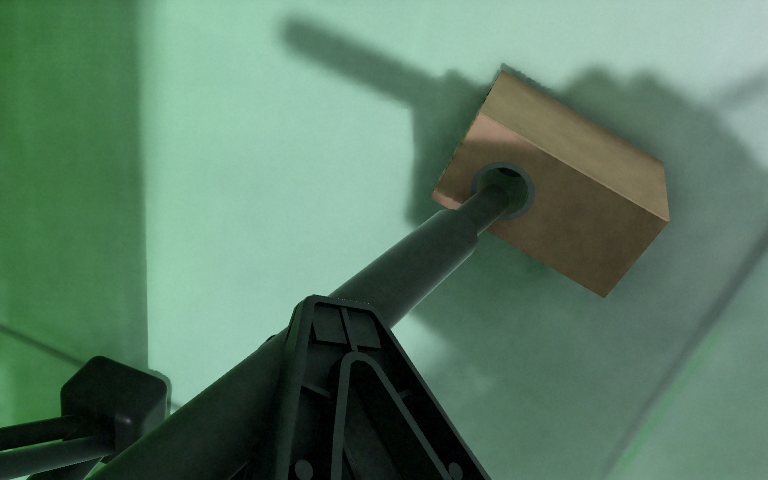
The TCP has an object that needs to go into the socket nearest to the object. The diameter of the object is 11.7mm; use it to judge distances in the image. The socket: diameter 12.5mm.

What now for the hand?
Swing the object's tail end 15° right, pivoting on its leading end. Shift the object 1.0 mm right and 1.7 mm to the near side. Then guide it straight in.
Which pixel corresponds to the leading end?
(495, 198)
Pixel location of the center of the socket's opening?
(502, 191)
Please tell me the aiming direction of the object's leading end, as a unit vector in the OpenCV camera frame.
[0.52, -0.38, 0.77]
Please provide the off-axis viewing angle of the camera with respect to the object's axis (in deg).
31°
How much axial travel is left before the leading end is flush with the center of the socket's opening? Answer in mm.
1.2 mm
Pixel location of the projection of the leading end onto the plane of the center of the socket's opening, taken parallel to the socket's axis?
(496, 196)
